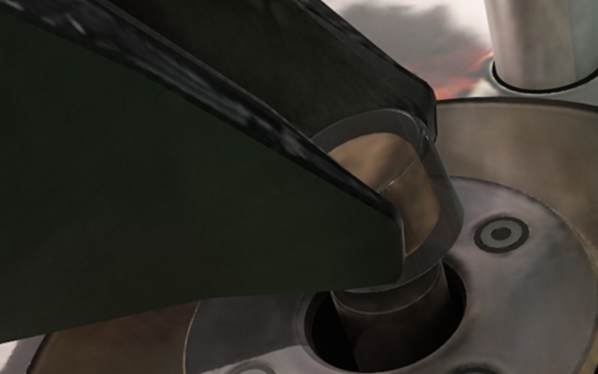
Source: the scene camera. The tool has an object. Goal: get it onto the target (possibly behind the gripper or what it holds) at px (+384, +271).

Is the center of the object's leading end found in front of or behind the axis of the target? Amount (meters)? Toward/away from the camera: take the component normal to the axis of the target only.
0.002 m behind
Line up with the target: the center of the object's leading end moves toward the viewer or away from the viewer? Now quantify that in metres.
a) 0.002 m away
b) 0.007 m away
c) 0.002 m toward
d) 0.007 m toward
c
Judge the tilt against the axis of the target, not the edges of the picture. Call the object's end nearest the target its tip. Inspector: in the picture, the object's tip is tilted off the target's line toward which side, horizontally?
Right
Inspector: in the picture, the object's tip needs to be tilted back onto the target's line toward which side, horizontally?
Left
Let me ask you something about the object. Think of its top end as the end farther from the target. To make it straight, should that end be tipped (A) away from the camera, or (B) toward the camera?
B
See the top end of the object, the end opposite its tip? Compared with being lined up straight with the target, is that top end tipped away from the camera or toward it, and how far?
Away from the camera, 3 degrees.
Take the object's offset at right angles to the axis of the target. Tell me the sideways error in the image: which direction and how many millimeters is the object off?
Right, 3 mm
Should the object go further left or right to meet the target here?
left
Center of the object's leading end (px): [392, 238]
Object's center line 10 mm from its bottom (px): [366, 191]
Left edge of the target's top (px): [328, 288]
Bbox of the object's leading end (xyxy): [322, 186, 465, 295]
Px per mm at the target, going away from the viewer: 4.1
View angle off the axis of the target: 49°
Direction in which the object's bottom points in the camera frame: [0.41, 0.71, 0.57]
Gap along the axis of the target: 0.004 m
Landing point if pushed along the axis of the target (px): [397, 257]
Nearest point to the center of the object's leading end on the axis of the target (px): [378, 251]
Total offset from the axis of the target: 0.004 m
